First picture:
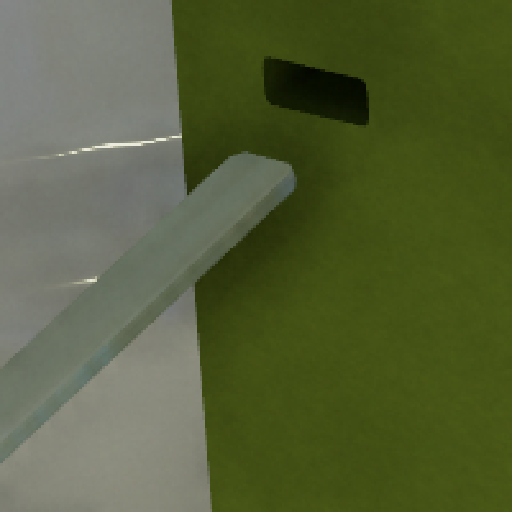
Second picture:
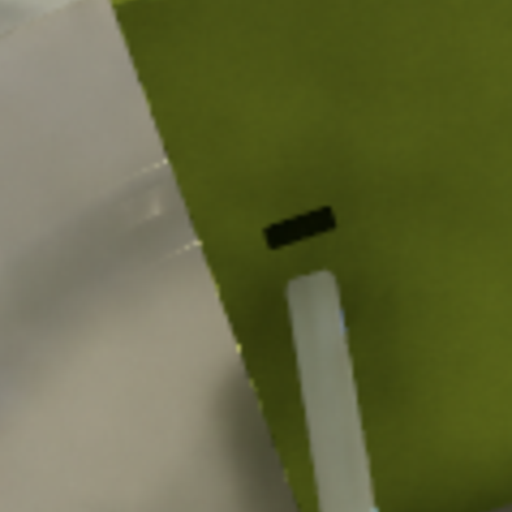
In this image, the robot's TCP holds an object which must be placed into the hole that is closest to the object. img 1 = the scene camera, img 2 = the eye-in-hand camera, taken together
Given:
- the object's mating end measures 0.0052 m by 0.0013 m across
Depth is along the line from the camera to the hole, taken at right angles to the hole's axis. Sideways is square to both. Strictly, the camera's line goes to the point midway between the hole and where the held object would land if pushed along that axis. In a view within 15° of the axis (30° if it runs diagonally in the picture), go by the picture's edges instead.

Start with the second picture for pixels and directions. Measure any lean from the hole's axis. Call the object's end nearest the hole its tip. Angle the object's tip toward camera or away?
away
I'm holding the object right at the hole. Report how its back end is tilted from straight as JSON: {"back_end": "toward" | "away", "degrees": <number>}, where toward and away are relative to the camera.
{"back_end": "away", "degrees": 14}
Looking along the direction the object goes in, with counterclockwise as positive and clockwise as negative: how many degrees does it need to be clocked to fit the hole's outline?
-6°
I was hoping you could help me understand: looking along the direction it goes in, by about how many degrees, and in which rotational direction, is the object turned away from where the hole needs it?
6° counterclockwise
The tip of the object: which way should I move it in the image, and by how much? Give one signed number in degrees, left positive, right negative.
9°
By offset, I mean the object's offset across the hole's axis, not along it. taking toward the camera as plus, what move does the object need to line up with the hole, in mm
+2.9 mm
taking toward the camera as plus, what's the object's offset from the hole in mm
-2.9 mm
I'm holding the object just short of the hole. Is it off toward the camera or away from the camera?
It's off away from the camera.
